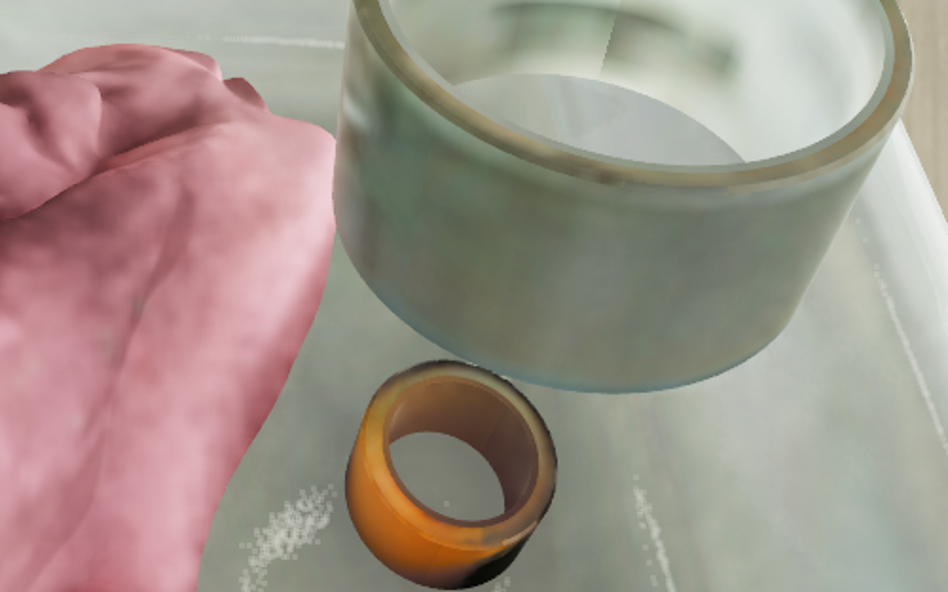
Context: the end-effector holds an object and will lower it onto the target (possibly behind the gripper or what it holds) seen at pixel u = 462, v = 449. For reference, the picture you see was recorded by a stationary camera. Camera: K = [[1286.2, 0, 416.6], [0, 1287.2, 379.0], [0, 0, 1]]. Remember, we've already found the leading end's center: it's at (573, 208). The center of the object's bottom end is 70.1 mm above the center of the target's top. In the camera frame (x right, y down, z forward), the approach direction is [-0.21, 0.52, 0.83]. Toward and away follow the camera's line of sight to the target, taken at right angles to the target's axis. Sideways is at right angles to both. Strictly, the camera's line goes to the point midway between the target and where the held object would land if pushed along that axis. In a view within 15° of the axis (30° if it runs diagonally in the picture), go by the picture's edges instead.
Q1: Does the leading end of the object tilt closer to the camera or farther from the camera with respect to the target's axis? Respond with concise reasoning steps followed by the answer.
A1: Leading end at (573, 208)
30 mm back along its center line: (612, 76)
If it were straight, that would be at (630, 91)
The difference has a component of 6.4 px farther from the camera
At about 4.19 px/mm, that's 6.4 / 4.19 = 1.5 mm
Its rear end leans asin(1.5 / 30) = 3° that way, so its leading end points closer to the camera
=> closer
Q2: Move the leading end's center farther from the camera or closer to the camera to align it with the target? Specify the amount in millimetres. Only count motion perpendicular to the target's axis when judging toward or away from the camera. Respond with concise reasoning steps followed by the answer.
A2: Leading end at (573, 208), target at (462, 449)
Gap along the axis ≈ 70.1 mm
Pushed straight on, it lands at (476, 405)
Its miss has a component of 45.7 px farther from the camera
Scale that way ≈ 3.77 px/mm
Offset = 45.7 / 3.77 = 12.1 mm
=> 12.1 mm closer
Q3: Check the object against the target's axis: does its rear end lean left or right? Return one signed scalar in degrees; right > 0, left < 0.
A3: -7
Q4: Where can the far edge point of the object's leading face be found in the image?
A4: (641, 74)
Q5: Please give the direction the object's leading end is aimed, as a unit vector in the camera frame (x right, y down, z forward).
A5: [-0.11, 0.61, 0.79]
